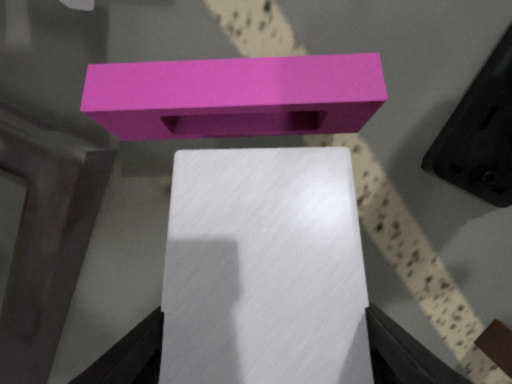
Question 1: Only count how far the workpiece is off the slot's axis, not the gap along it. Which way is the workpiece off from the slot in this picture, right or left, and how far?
Right, 8.4 mm
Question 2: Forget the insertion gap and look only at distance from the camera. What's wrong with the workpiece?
Too close to the camera.
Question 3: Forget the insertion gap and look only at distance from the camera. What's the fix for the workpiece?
Move it away from the camera.
